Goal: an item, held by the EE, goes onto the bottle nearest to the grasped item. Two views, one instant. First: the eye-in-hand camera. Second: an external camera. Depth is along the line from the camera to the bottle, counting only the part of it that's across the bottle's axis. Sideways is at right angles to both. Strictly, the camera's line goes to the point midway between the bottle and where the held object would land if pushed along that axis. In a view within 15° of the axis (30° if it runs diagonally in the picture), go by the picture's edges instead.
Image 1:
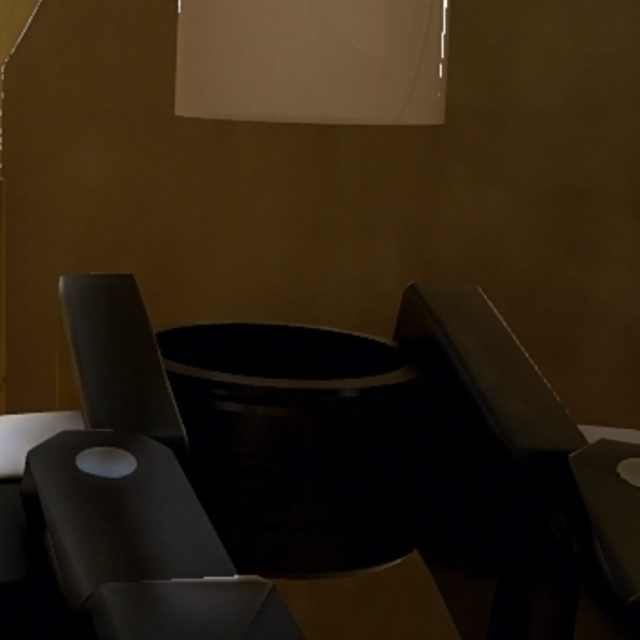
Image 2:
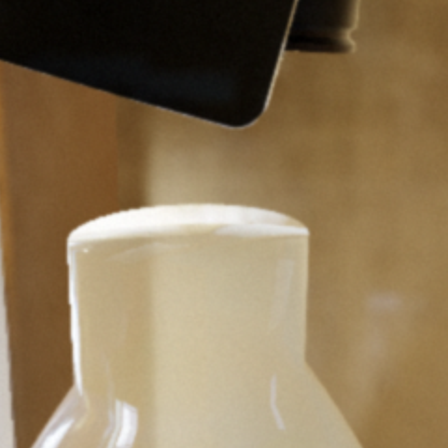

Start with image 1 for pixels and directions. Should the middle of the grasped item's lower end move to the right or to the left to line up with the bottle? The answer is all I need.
right
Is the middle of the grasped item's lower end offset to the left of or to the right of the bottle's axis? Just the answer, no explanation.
left
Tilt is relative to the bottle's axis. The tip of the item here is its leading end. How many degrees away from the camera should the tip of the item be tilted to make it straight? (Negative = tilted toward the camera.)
2°
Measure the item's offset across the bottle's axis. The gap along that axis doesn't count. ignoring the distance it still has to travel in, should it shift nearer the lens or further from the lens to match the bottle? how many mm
nearer the lens, 2 mm
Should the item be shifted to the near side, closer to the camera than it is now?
Yes
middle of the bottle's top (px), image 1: (307, 118)
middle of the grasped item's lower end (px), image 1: (275, 349)
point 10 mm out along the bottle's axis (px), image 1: (302, 223)
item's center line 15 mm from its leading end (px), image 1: (267, 499)
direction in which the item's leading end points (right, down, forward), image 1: [0.03, -0.99, -0.14]
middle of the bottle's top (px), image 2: (195, 233)
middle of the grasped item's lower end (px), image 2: (212, 35)
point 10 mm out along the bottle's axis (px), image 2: (195, 147)
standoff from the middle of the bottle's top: 22 mm
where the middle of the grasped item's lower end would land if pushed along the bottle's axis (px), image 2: (212, 237)
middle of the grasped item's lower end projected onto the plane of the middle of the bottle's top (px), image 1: (285, 117)
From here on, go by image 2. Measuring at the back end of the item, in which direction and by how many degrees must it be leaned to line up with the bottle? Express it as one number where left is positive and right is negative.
+2°
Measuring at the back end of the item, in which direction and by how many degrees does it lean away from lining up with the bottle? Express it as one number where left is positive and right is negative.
-2°
